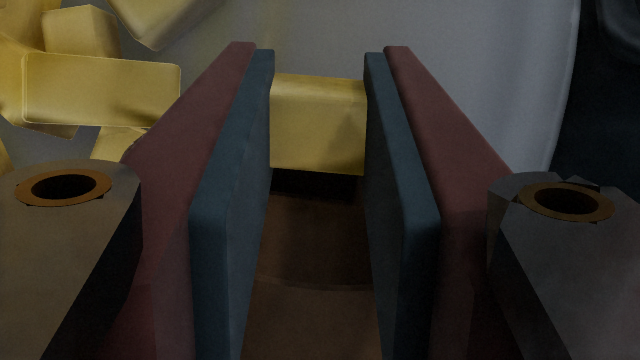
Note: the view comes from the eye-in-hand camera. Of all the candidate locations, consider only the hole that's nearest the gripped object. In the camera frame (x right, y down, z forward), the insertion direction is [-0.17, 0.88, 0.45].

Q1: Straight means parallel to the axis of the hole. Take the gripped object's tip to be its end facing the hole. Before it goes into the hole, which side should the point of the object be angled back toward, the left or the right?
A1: It should be angled back toward the left.
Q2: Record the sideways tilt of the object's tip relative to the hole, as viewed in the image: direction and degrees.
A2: Right, 6°
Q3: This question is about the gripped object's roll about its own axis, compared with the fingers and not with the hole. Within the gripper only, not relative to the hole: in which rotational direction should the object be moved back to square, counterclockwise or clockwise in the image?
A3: Counterclockwise
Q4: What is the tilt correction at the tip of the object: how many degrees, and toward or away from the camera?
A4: 4° away from the camera
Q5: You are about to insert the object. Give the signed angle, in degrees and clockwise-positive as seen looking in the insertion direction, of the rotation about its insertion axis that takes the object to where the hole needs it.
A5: -6°
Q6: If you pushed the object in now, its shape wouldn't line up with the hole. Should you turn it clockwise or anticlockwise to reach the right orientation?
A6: Turn it anticlockwise.
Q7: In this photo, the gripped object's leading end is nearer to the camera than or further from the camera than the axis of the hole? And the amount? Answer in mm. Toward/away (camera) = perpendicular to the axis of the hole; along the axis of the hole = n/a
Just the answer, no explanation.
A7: Nearer, 7.6 mm
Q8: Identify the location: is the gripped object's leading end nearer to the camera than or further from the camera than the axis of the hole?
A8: Nearer
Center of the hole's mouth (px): (302, 178)
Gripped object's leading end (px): (309, 157)
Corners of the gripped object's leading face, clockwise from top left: (255, 138), (371, 148), (371, 178), (241, 167)
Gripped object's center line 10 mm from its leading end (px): (313, 97)
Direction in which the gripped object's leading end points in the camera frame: [-0.07, 0.92, 0.39]
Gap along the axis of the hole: 7.8 mm
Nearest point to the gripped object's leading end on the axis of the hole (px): (310, 138)
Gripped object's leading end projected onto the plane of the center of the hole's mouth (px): (302, 199)
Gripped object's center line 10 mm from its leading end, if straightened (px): (320, 99)
